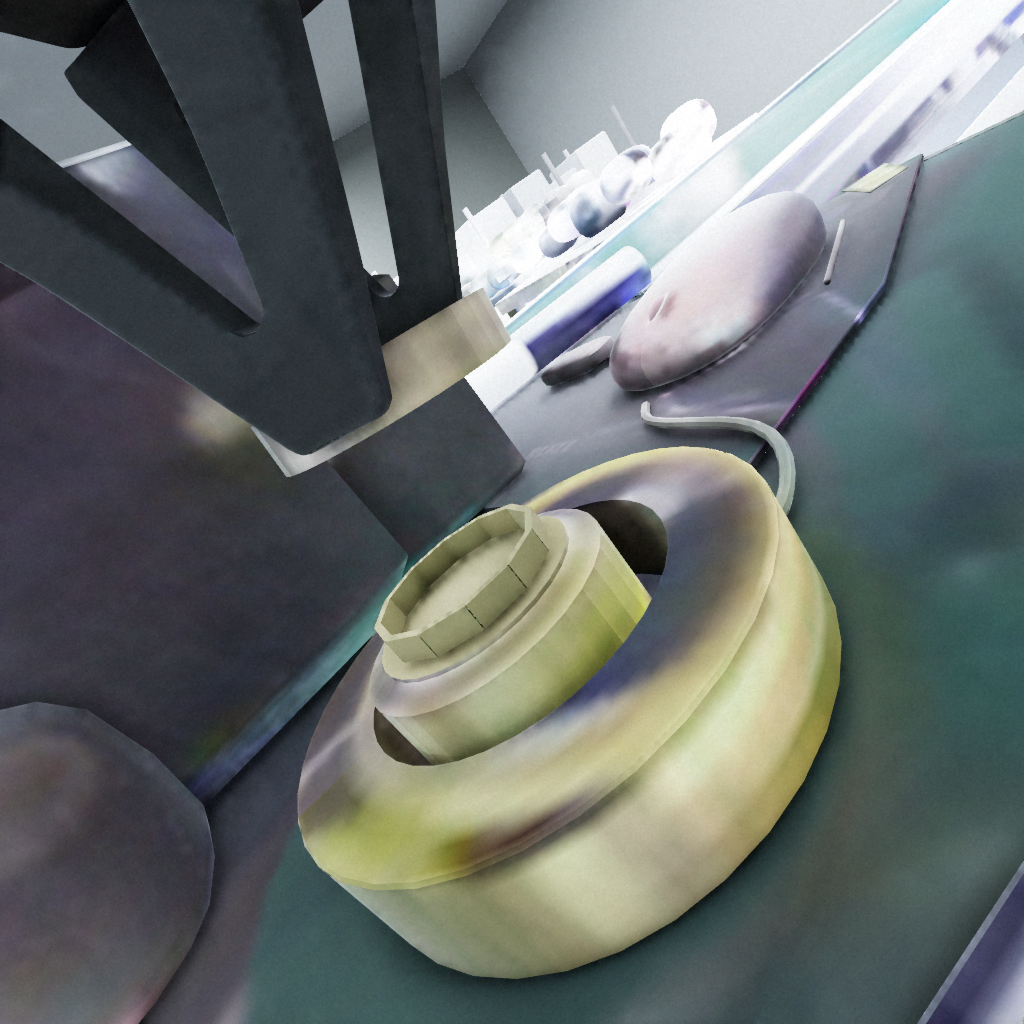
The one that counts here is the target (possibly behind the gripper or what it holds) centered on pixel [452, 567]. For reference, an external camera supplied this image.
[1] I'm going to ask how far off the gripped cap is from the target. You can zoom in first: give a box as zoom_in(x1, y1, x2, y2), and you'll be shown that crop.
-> zoom_in(240, 260, 830, 850)
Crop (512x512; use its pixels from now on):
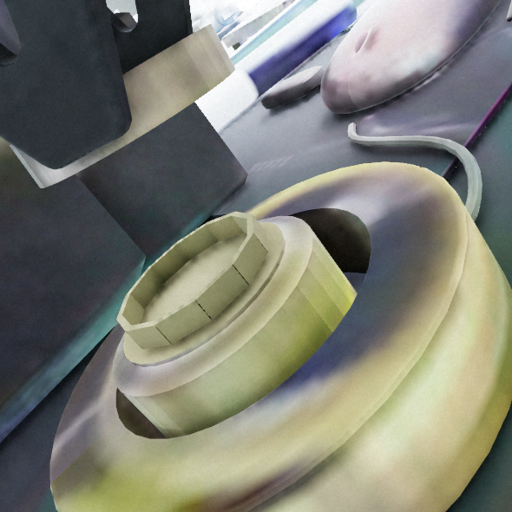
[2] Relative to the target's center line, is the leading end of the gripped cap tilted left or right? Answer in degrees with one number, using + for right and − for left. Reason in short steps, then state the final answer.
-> Leading end at (138, 125)
10 mm back along its center line: (106, 75)
If it were straight, that would be at (101, 79)
The difference has a component of 6.1 px right
At about 5.79 px/mm, that's 6.1 / 5.79 = 1.1 mm
Its upper end leans asin(1.1 / 10) = 6° that way, so its leading end points left
Final answer: -6
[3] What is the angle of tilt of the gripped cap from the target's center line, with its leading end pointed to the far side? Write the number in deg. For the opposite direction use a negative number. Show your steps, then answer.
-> If it were straight, the gripped cap would be seen about 86° from end-on
It's seen about 86° from end-on
Its upper end leans 86 - 86 = 0°
Final answer: 0
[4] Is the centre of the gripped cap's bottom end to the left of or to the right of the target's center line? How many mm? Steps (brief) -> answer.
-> Leading end at (138, 125), target at (184, 267)
Gap along the axis ≈ 27.6 mm
Pushed straight on, it lands at (228, 240)
Its miss has a component of 51.0 px right
Scale that way ≈ 5.08 px/mm
Offset = 51.0 / 5.08 = 10.0 mm
Final answer: 10.0 mm right
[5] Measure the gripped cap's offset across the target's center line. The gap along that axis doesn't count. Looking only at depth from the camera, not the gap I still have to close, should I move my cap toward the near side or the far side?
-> Toward the far side.
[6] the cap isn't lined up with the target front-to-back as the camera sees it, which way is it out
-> forward, toward the camera
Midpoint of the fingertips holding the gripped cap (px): (138, 117)
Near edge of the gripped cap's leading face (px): (150, 130)
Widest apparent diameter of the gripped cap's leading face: 229 px
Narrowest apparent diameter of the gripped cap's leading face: 17 px
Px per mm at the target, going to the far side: 1.6
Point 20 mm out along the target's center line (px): (119, 190)
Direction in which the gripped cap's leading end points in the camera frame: [0.49, 0.81, 0.30]
